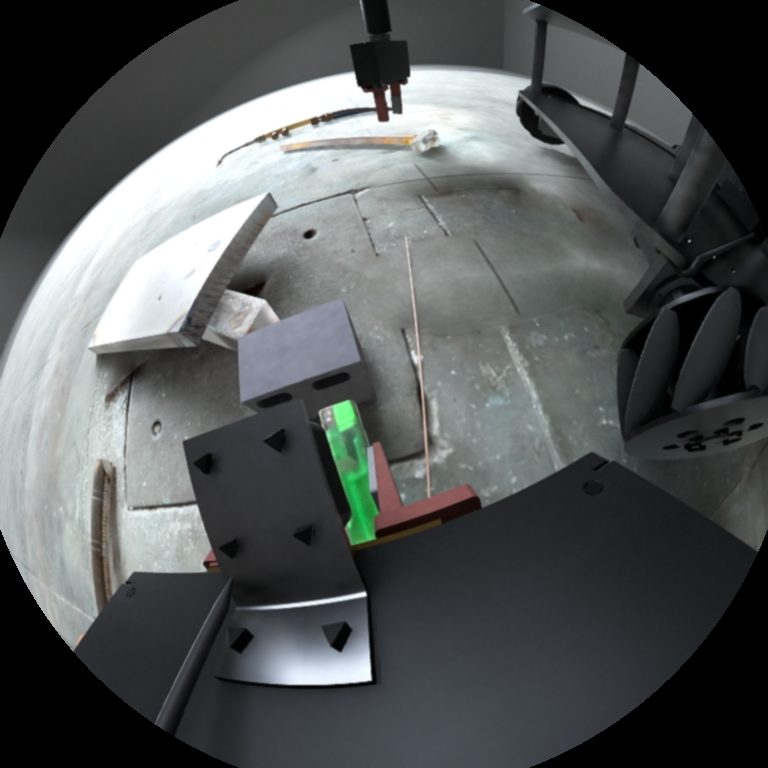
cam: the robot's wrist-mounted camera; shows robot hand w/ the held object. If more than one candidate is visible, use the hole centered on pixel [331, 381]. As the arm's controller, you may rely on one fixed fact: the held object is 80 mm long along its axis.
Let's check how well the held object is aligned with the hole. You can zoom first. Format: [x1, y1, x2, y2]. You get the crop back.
[130, 320, 430, 620]
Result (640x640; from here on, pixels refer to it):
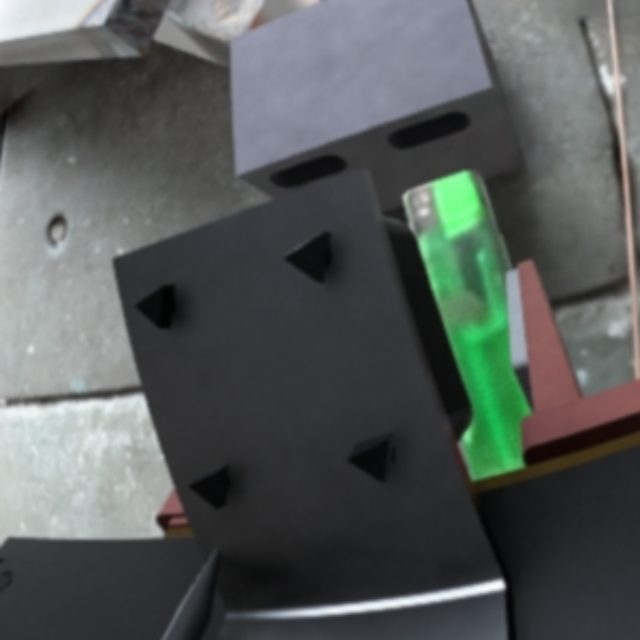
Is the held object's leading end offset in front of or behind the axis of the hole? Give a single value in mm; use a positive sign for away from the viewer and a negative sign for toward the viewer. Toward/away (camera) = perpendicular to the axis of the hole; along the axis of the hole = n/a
-15.8
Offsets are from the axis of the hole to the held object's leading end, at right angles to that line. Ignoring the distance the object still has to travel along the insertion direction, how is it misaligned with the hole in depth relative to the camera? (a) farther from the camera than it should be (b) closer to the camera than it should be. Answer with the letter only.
b
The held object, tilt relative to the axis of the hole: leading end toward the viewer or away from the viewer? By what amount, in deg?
5° away
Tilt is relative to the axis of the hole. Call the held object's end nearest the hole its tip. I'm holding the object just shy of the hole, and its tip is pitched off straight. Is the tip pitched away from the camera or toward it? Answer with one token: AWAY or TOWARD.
AWAY
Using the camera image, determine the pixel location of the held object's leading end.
[442, 188]
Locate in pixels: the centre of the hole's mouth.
[429, 131]
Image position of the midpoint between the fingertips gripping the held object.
[474, 318]
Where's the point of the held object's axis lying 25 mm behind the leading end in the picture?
[465, 275]
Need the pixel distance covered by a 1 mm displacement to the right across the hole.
3.3
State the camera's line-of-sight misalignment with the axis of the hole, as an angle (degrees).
63
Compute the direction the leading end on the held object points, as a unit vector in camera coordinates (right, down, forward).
[-0.30, -0.83, 0.48]
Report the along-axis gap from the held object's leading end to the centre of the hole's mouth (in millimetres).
25.5
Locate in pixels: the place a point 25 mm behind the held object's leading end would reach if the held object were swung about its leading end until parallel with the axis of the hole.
[465, 277]
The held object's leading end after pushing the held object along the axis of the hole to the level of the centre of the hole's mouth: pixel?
[423, 106]
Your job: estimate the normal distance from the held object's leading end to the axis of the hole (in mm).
15.8
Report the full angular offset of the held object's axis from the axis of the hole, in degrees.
5
